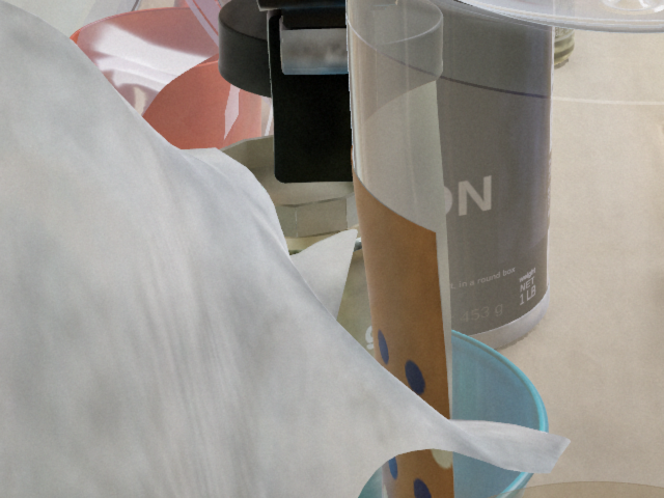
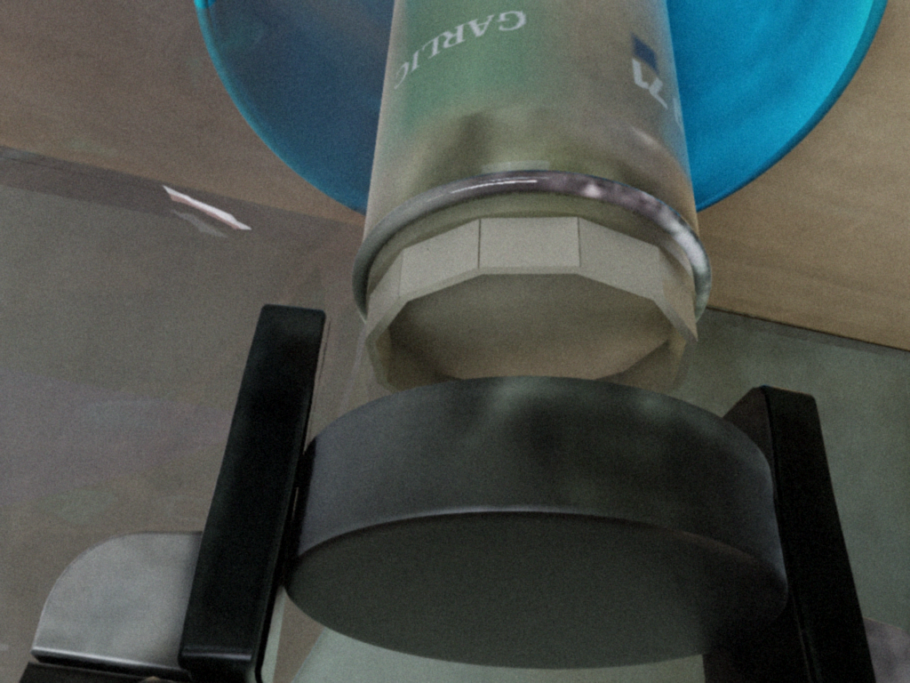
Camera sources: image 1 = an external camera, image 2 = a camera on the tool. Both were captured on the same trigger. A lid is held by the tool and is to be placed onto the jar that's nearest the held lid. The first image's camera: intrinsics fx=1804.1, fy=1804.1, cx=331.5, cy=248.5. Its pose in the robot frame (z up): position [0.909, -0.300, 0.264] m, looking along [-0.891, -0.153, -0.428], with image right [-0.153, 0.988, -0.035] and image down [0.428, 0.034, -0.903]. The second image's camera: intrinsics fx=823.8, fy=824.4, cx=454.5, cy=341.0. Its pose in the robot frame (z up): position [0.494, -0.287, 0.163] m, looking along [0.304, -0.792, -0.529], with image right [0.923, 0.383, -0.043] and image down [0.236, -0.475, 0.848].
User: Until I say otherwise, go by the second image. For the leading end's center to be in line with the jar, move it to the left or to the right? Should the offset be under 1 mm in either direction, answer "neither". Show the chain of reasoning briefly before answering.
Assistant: Leading end at (529, 496), jar at (528, 363)
Gap along the axis ≈ 22.8 mm
Pushed straight on, it lands at (528, 322)
Its miss has a component of 0.3 px to the right
Scale that way ≈ 7.77 px/mm
Offset = 0.3 / 7.77 = 0.0 mm
Final answer: neither
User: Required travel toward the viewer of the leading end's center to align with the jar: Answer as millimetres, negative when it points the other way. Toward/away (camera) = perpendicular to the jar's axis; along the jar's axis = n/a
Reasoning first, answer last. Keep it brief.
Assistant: The second image: leading end at (529, 496), jar at (528, 363)
The first image: leading end at (330, 66), jar at (292, 167)
Let g be the gap along the axis, d the offset away from the second image's camera, and s the offset to the right in the second image
s ≈ 0.0 mm
In the second image it looks 14.6 mm out along the axis: 0.86 g + 0.51 d = 14.6
In the first image it looks 9.6 mm across the axis (right is positive): -0.96 d + 0.28 s = 9.6
Solving: g = 22.9 mm, d = -10.0 mm
Final answer: -10.0
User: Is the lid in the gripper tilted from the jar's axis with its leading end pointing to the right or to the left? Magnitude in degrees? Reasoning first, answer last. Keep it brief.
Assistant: Leading end at (529, 496)
10 mm back along its center line: (529, 586)
If it were straight, that would be at (529, 588)
The difference has a component of 0.6 px to the left
At about 9.76 px/mm, that's 0.6 / 9.76 = 0.1 mm
Its tail end leans asin(0.1 / 10) = 1° that way, so its leading end points to the right
Final answer: 1° right
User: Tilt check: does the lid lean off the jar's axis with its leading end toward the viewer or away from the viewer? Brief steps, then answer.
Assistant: If it were straight, the lid would be seen about 69° from end-on
It's seen about 66° from end-on
Its tail end leans 69 - 66 = 3° toward the viewer, so its leading end points away from the viewer
Final answer: away
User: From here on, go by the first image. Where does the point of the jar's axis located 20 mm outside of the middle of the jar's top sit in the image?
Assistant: (288, 84)
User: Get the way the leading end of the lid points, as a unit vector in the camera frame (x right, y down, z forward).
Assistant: [-0.01, 0.91, 0.41]
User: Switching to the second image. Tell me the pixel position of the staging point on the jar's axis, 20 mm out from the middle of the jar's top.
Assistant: (528, 505)
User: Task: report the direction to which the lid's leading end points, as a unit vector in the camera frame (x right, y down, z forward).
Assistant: [0.05, -0.82, 0.57]
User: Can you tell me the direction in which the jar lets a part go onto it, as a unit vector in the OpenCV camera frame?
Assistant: [0.04, -0.85, 0.53]
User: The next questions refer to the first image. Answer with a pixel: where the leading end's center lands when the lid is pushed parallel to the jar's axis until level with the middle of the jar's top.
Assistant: (334, 161)
